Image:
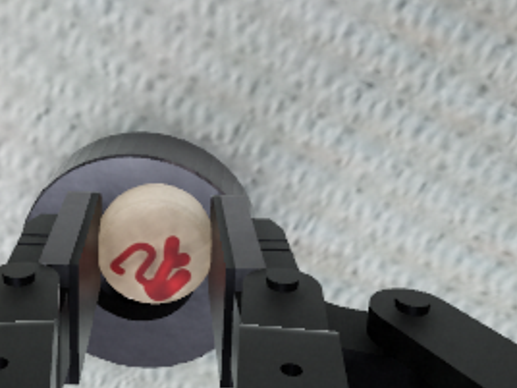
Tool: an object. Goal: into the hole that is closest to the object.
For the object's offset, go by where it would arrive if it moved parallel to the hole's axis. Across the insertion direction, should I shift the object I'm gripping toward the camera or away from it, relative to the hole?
I should shift it away from the camera.

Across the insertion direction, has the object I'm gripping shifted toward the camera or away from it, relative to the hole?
It has shifted toward the camera.

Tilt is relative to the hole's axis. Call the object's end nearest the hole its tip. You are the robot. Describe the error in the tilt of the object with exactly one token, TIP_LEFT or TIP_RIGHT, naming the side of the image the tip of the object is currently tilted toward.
TIP_LEFT

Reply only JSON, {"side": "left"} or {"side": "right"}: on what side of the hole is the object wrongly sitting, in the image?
{"side": "right"}

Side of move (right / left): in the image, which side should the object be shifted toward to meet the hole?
Left
